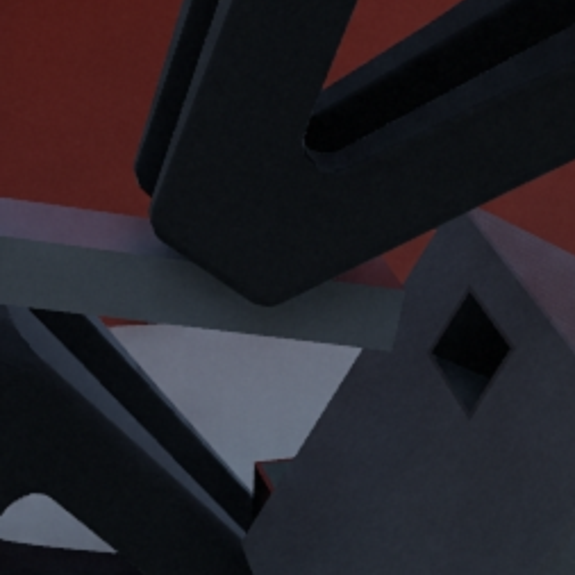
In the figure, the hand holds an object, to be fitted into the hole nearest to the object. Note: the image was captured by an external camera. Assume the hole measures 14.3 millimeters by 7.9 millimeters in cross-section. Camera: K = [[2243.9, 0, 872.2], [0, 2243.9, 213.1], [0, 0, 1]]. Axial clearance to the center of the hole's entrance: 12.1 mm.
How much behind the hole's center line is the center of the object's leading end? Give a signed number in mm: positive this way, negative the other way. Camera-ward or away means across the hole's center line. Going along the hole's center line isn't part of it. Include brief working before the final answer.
Leading end at (384, 300), hole at (469, 350)
Gap along the axis ≈ 12.1 mm
Pushed straight in, it lands at (483, 344)
Its miss has a component of 9.6 px toward the viewer
Scale that way ≈ 4.43 px/mm
Offset = 9.6 / 4.43 = 2.2 mm
Final answer: -2.2
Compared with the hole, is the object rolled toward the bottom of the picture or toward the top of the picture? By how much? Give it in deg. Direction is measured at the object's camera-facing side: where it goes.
Up, 4°
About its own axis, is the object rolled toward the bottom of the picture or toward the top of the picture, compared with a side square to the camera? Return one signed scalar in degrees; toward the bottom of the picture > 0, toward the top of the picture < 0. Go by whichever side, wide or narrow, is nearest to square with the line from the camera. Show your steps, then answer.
Across its leading end, its midline runs from (378, 330) to (391, 270)
Square to the camera, that would run from (380, 331) to (389, 268)
So it's rolled about 17° toward the bottom of the picture
Final answer: 17
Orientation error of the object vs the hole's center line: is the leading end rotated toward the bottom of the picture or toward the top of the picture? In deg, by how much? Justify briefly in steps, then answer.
Leading end at (384, 300)
30 mm back along its center line: (74, 259)
If it were straight, that would be at (112, 177)
The difference has a component of 90.9 px toward the bottom of the picture
At about 10.79 px/mm, that's 90.9 / 10.79 = 8.4 mm
Its rear end leans asin(8.4 / 30) = 16° that way, so its leading end points toward the top of the picture
Final answer: Up, 16°
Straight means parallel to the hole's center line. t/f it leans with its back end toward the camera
false
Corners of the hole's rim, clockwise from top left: (469, 291), (510, 348), (469, 412), (430, 353)
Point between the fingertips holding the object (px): (197, 244)
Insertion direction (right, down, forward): [0.72, 0.40, 0.57]
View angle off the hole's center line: 63°
